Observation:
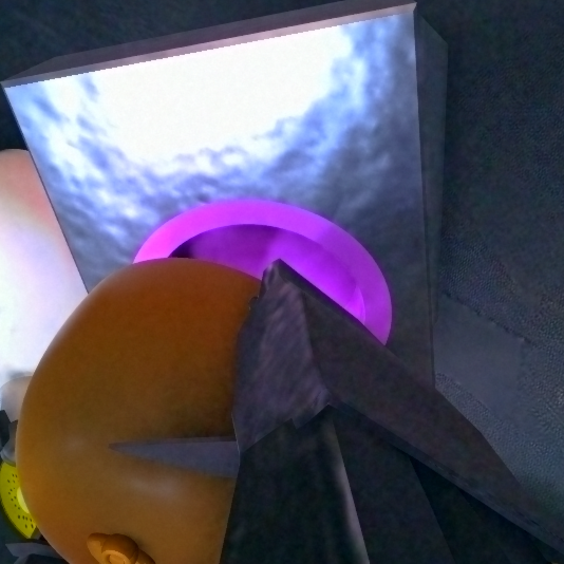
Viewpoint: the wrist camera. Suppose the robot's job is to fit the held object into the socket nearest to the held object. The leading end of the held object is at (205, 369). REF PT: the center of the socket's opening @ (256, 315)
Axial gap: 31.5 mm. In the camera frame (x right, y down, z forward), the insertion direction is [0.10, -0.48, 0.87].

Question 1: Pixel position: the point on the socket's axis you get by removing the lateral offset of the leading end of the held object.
(240, 424)
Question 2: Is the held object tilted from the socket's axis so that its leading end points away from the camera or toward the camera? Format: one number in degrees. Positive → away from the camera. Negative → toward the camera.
1
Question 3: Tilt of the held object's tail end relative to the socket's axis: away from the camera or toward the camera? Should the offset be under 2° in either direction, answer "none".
none
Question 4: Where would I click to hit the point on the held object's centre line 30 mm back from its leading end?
(129, 537)
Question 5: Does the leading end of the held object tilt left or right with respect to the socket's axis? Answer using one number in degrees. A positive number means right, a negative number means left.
7
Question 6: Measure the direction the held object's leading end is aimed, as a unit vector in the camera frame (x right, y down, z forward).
[0.22, -0.43, 0.88]
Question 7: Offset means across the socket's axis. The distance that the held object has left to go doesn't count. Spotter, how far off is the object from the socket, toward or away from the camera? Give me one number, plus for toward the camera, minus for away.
+12 mm
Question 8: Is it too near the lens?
Yes
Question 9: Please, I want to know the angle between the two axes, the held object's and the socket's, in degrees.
8°
